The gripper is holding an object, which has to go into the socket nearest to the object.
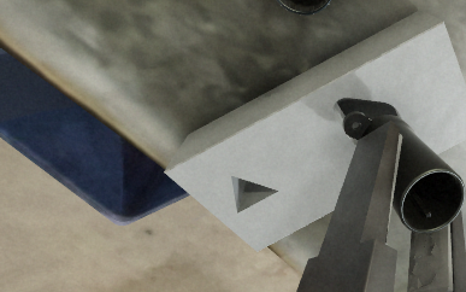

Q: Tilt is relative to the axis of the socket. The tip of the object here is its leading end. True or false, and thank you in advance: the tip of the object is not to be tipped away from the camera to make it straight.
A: True

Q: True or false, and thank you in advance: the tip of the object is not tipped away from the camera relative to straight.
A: False

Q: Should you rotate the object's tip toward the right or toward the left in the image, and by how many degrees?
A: Toward the right, 8°

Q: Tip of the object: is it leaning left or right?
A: Left.

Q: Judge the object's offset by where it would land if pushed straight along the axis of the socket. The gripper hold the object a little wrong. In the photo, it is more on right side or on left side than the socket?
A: Right side

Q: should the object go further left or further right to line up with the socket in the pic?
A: further left

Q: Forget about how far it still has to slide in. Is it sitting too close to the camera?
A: Yes

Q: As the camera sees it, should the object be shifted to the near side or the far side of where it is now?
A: the far side

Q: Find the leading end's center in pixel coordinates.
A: [384, 141]

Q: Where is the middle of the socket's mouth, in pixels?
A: [374, 126]

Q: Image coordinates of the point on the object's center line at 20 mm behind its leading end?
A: [402, 163]

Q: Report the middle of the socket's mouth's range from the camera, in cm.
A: 14.1 cm

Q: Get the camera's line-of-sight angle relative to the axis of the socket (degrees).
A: 32

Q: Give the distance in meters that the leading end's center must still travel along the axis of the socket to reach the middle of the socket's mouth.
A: 0.016 m

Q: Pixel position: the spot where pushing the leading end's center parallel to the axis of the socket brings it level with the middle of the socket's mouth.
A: [376, 122]
